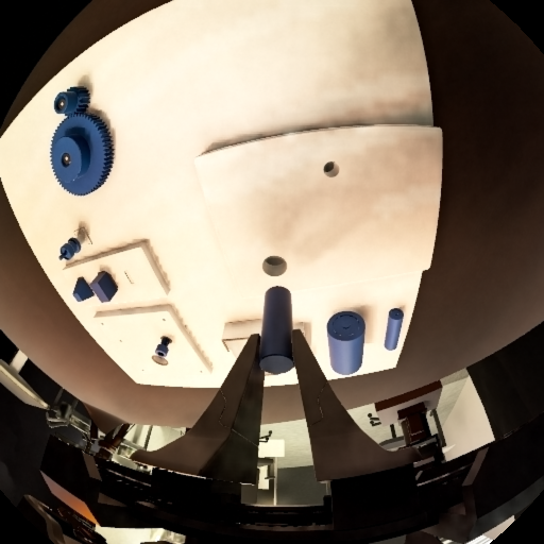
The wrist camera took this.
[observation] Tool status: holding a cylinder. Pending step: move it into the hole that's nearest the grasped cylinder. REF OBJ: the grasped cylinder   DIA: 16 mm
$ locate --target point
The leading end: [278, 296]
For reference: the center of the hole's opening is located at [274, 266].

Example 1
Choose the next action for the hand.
Move the cylinder 2 mm left and 3 mm toward the camera. Then push it straight in.
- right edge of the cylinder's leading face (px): [291, 296]
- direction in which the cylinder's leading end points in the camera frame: [0.03, -0.55, 0.83]
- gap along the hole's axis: 26 mm
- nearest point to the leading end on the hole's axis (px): [274, 291]
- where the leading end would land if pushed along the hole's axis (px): [278, 270]
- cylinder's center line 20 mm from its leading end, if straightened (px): [277, 320]
